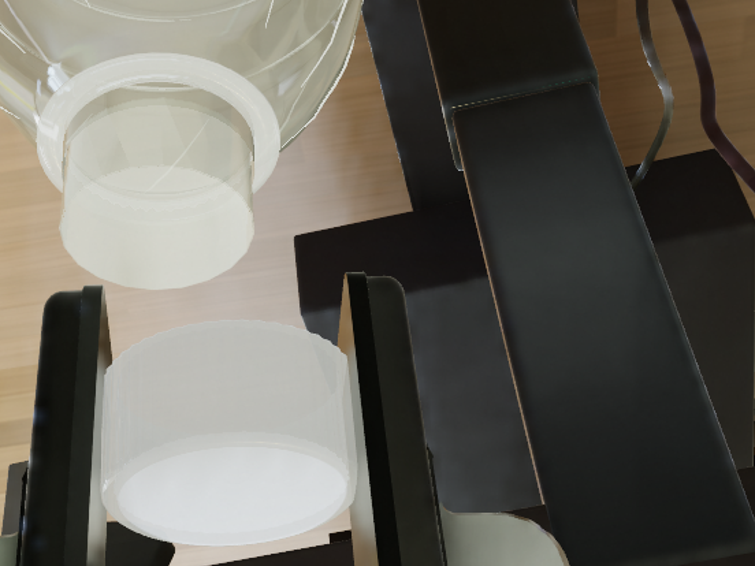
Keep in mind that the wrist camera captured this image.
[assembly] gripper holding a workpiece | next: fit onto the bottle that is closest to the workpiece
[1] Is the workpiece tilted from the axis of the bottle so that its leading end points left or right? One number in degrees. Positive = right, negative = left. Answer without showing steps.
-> 0
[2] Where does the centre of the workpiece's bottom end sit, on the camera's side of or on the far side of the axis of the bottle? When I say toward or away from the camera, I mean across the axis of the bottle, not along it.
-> far side
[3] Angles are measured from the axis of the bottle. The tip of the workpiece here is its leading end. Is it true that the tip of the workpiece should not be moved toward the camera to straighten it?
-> Yes
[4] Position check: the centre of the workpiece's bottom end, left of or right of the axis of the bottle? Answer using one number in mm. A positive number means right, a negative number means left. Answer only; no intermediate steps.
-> +8
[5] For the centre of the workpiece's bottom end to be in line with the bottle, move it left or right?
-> left
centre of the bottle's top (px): (157, 231)
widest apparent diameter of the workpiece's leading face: 253 px
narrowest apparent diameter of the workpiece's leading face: 122 px
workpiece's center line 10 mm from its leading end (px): (231, 467)
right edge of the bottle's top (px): (255, 229)
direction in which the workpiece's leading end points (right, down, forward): [-0.07, -0.73, 0.68]
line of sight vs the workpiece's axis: 62°
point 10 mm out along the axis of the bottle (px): (156, 297)
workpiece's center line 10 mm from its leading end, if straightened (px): (230, 463)
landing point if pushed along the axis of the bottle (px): (224, 254)
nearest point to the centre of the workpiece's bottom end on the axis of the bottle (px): (155, 362)
